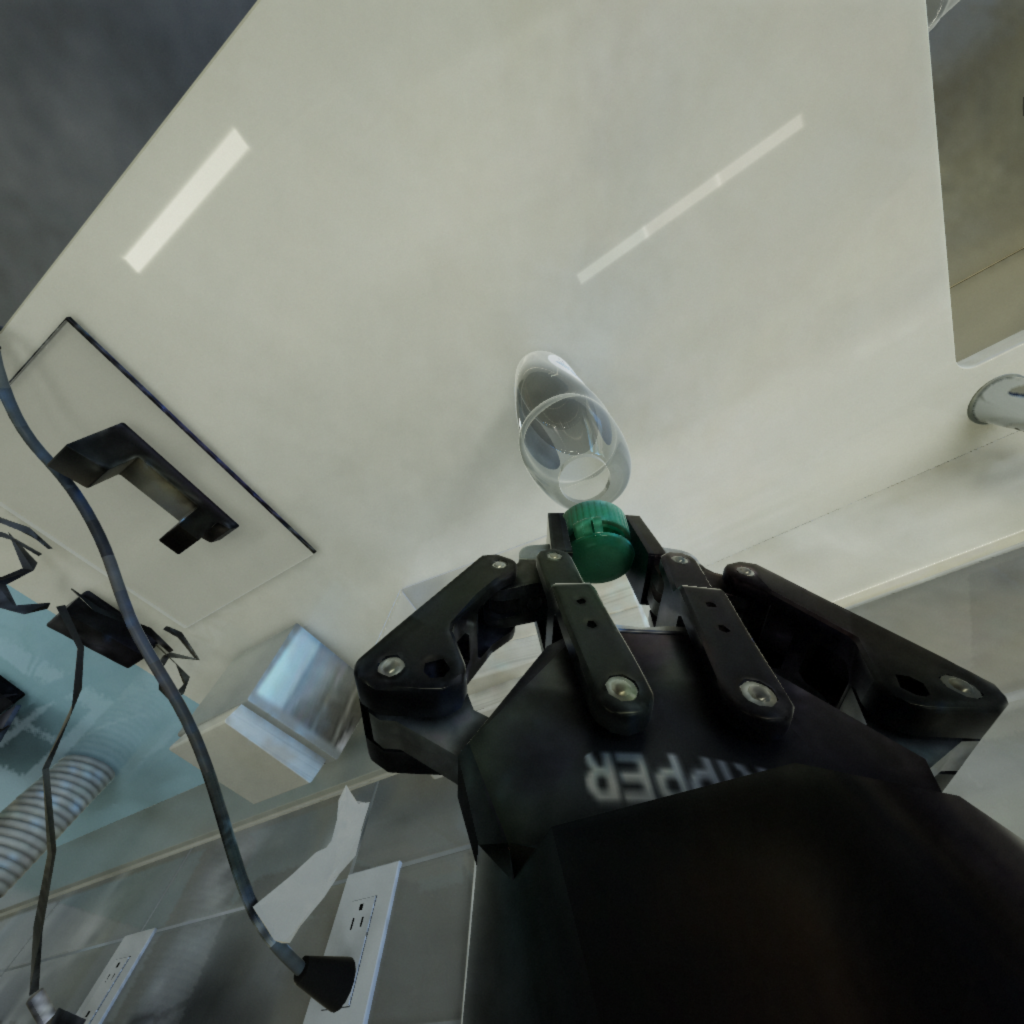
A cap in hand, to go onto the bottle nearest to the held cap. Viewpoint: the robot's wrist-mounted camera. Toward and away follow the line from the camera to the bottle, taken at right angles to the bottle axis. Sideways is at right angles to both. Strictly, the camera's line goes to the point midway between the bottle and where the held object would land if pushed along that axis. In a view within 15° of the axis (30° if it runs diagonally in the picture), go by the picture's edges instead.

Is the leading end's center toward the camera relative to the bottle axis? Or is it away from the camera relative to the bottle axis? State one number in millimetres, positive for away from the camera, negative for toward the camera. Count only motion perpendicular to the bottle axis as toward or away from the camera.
15.1

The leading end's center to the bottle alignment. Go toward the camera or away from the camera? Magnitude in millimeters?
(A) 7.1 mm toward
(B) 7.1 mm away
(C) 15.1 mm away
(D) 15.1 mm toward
D

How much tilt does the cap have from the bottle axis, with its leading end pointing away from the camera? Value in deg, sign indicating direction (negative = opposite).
-10

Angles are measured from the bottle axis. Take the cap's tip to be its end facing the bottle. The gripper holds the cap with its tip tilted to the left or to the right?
The tip is tilted to the right.

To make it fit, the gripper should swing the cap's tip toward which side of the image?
Left

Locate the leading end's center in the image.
(591, 526)

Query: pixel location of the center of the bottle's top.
(583, 477)

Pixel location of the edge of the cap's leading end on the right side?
(625, 517)

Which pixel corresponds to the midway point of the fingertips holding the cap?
(589, 534)

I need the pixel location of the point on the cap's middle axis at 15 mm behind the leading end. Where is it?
(596, 550)

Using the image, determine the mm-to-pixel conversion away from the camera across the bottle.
1.9

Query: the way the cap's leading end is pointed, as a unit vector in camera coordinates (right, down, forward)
[0.03, -0.63, 0.77]

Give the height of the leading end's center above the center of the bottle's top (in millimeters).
18.9

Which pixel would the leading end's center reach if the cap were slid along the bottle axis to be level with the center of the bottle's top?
(585, 506)

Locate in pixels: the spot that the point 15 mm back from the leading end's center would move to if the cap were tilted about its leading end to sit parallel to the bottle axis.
(598, 545)

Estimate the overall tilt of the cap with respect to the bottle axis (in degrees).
11
